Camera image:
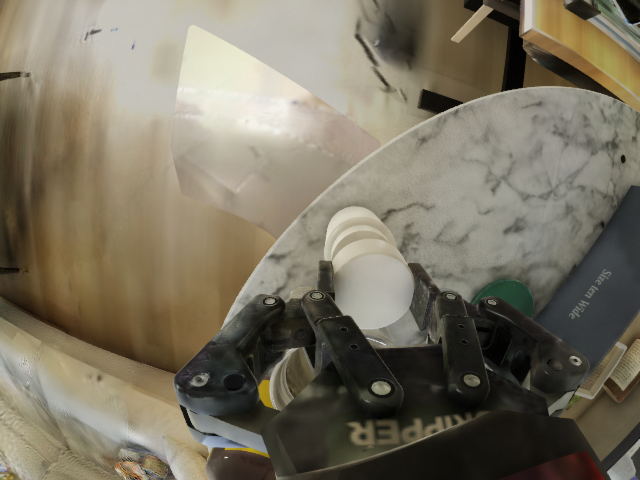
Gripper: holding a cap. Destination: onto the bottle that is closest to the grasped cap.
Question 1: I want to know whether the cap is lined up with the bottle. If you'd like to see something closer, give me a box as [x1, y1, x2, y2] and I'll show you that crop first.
[280, 190, 440, 350]
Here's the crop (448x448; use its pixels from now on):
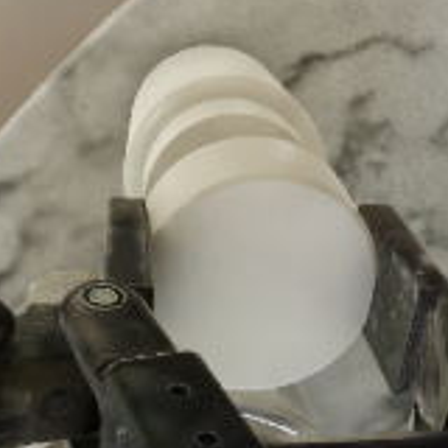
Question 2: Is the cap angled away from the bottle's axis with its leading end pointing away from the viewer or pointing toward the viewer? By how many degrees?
9° toward
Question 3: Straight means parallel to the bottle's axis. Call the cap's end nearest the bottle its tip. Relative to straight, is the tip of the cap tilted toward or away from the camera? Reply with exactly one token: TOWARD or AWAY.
TOWARD
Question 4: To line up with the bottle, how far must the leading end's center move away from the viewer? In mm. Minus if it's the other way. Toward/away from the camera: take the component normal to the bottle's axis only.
-2.6
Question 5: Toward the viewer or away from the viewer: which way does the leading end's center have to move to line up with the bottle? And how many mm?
2.6 mm toward
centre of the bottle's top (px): (235, 205)
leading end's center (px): (246, 243)
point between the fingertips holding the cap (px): (247, 240)
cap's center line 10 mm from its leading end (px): (254, 267)
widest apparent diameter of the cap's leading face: 224 px
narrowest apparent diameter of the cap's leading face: 200 px
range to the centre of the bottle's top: 19.2 cm
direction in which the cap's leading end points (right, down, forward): [-0.01, -0.35, 0.94]
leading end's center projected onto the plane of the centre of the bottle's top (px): (238, 216)
